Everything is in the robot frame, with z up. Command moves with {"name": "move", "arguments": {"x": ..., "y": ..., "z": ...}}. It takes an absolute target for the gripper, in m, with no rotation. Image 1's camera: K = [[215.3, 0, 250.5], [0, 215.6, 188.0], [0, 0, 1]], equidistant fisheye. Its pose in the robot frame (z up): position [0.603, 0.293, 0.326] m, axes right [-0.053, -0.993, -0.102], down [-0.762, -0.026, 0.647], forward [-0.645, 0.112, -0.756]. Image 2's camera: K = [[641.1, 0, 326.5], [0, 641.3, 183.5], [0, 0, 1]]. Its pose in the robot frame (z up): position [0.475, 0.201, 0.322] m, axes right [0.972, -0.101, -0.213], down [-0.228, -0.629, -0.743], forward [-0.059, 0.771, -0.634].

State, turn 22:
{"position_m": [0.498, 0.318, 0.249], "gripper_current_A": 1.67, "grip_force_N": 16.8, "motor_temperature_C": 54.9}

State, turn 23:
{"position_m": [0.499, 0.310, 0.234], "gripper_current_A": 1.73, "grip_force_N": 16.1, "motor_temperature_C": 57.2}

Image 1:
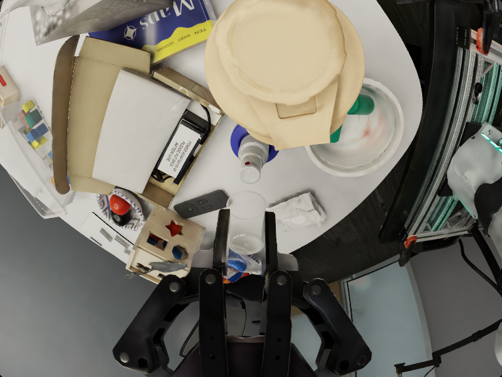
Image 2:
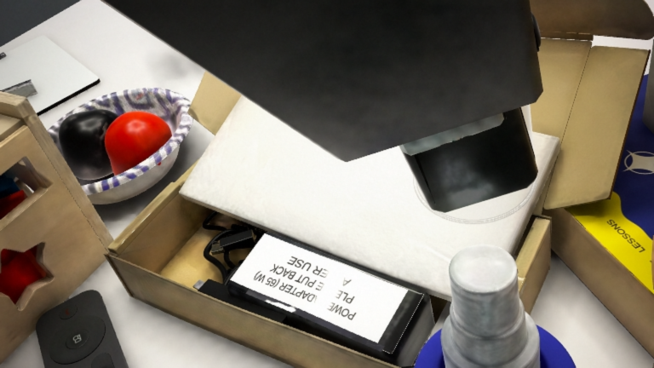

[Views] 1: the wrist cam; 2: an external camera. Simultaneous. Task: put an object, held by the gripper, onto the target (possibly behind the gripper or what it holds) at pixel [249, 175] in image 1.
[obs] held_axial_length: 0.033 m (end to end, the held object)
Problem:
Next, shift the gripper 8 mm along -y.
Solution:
{"name": "move", "arguments": {"x": 0.499, "y": 0.302, "z": 0.234}}
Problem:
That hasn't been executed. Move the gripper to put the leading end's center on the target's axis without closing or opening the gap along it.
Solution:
{"name": "move", "arguments": {"x": 0.499, "y": 0.312, "z": 0.234}}
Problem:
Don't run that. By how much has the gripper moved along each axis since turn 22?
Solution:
[0.001, -0.008, -0.015]
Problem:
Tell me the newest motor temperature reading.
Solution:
57.2 C
